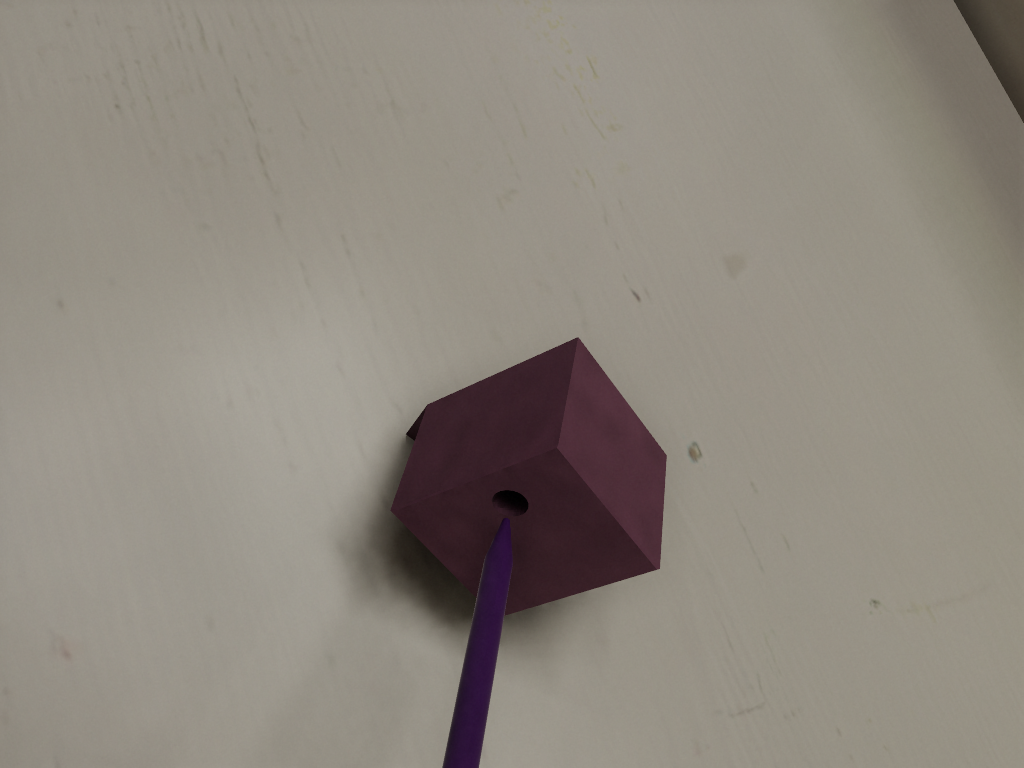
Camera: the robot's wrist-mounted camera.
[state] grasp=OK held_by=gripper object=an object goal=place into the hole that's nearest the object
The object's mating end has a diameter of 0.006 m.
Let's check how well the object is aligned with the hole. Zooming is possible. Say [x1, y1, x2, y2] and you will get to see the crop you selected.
[410, 460, 590, 640]
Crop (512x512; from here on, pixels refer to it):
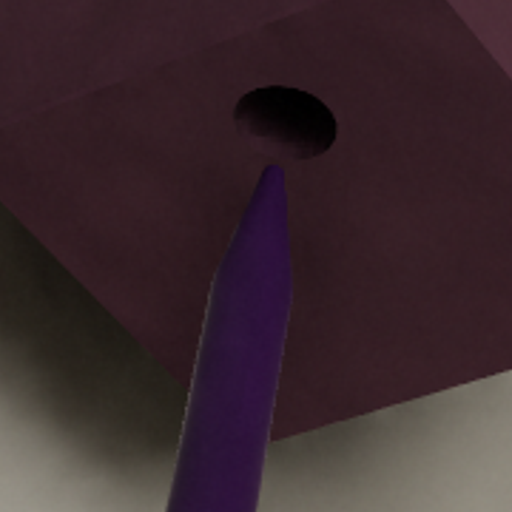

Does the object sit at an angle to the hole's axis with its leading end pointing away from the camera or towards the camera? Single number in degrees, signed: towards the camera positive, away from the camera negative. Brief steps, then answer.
If it were straight, the object would be seen about 48° from end-on
It's seen about 42° from end-on
Its tail end leans 48 - 42 = 6° towards the camera, so its leading end points away from the camera
Answer: -6

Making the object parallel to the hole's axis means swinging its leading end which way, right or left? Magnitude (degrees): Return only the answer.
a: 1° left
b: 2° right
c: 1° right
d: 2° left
b
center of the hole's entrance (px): (284, 123)
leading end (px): (274, 170)
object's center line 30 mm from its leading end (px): (219, 465)
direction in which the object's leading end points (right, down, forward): [0.12, -0.55, 0.83]
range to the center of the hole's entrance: 21.7 cm
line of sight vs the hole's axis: 47°
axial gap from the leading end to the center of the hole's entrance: 4.4 mm
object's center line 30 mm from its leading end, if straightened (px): (201, 493)
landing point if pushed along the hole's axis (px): (283, 129)
